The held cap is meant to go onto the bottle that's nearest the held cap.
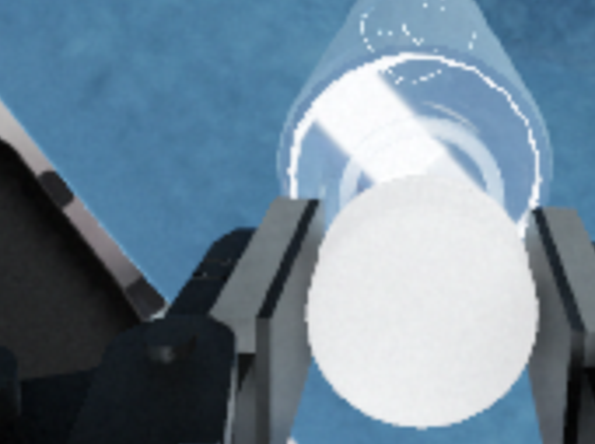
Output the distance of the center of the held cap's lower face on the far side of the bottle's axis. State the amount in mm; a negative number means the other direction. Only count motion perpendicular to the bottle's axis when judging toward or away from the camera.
0.0

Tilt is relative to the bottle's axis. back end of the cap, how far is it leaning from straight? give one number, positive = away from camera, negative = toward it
-5°

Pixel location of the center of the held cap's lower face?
[422, 277]

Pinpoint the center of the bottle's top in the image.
[421, 201]

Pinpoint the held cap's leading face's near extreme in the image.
[424, 173]

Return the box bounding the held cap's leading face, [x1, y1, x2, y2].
[316, 173, 528, 378]

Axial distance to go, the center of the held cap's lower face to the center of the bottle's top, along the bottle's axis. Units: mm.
30.6 mm

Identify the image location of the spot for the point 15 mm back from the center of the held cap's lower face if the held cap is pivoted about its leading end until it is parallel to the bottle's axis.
[422, 330]

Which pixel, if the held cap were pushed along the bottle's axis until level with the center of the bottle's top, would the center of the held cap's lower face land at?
[423, 201]

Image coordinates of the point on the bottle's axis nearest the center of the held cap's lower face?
[420, 277]
